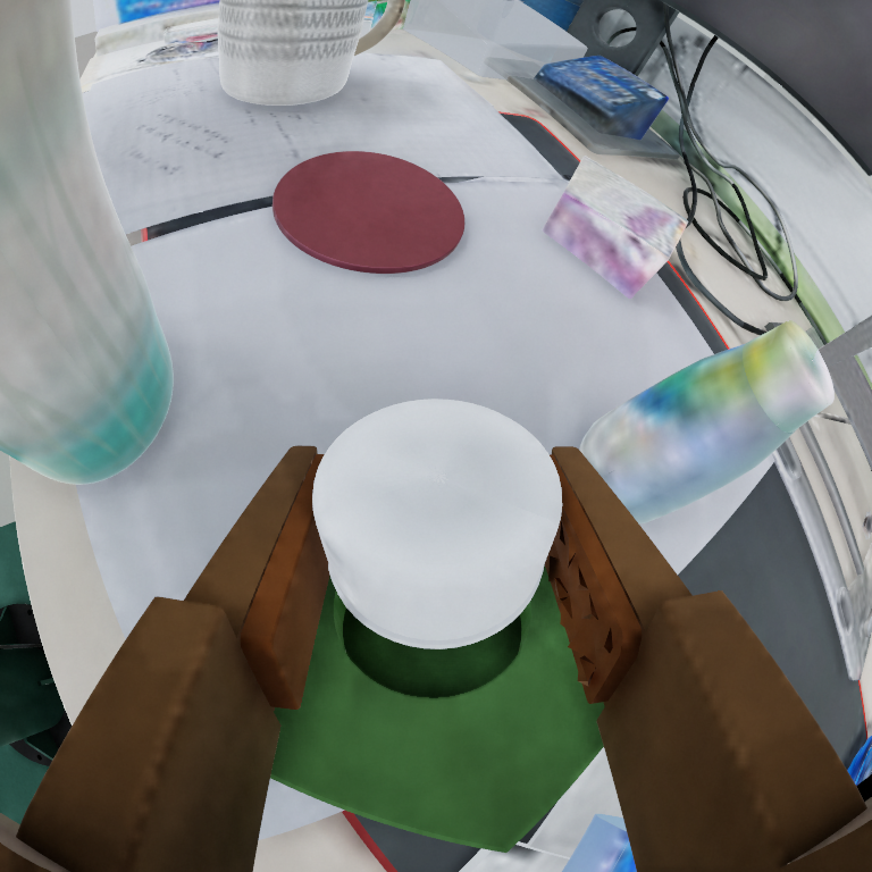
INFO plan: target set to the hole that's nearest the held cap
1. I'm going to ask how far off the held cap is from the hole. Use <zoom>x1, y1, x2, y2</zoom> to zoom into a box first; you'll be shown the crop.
<zoom>330, 420, 660, 750</zoom>
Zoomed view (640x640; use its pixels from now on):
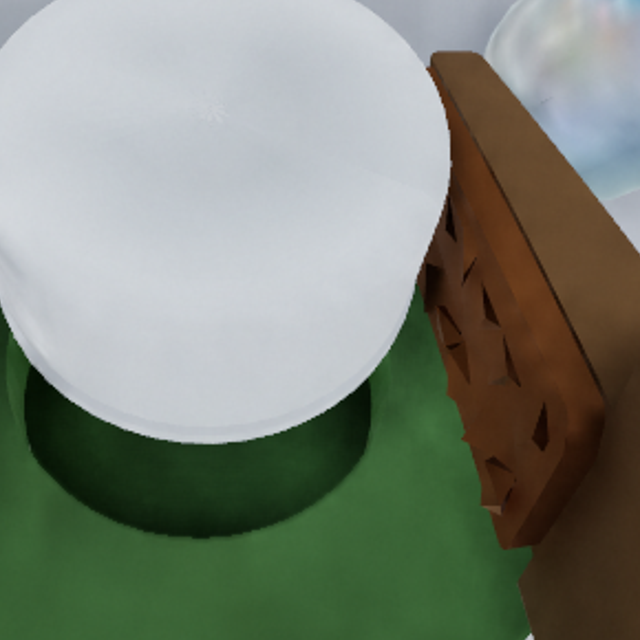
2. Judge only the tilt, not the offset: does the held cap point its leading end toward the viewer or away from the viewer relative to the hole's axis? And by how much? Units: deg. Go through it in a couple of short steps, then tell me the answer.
Leading end at (205,248)
10 mm back along its center line: (207,168)
If it were straight, that would be at (206,162)
The difference has a component of 5.8 px toward the viewer
At about 12.08 px/mm, that's 5.8 / 12.08 = 0.5 mm
Its tail end leans asin(0.5 / 10) = 3° that way, so its leading end points away from the viewer
Final answer: 3° away
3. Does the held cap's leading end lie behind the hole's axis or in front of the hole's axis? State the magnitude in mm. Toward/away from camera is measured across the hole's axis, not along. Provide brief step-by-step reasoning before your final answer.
Leading end at (205,248), hole at (198,353)
Gap along the axis ≈ 16.3 mm
Pushed straight in, it lands at (203,347)
Its miss has a component of 5.8 px away from the viewer
Scale that way ≈ 9.87 px/mm
Offset = 5.8 / 9.87 = 0.6 mm
Final answer: 0.6 mm behind
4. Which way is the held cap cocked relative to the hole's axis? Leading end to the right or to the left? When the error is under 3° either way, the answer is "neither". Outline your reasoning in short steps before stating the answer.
Leading end at (205,248)
10 mm back along its center line: (207,168)
If it were straight, that would be at (206,162)
The difference has a component of 1.1 px to the right
At about 15.7 px/mm, that's 1.1 / 15.7 = 0.1 mm
Its tail end leans asin(0.1 / 10) = 1° that way, so its leading end points to the left
Final answer: neither
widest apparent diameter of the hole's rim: 385 px
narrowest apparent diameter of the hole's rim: 335 px
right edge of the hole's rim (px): (389,350)
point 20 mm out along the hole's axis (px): (198,225)
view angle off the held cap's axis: 31°
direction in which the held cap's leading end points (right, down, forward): [-0.02, 0.71, 0.70]
